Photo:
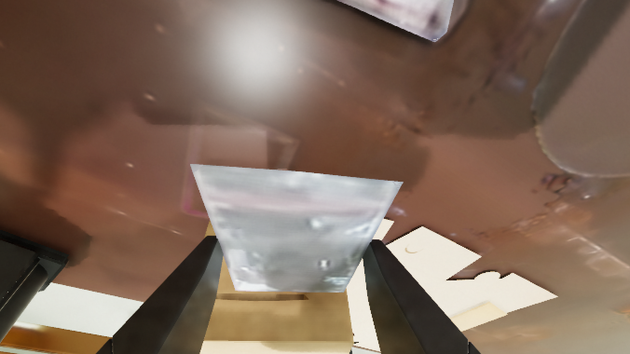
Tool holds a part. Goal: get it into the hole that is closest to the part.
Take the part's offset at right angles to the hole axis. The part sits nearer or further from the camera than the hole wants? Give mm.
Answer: Nearer, 6.8 mm.
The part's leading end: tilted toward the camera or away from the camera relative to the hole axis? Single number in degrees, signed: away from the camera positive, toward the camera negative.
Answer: 7
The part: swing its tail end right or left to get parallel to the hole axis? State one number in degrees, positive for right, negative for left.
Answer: 1
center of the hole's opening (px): [258, 297]
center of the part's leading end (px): [290, 291]
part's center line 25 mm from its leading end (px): [290, 267]
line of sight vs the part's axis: 19°
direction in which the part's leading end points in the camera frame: [-0.04, 0.66, 0.75]
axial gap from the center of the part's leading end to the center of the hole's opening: 16.7 mm
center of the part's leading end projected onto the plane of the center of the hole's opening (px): [289, 307]
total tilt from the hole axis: 7°
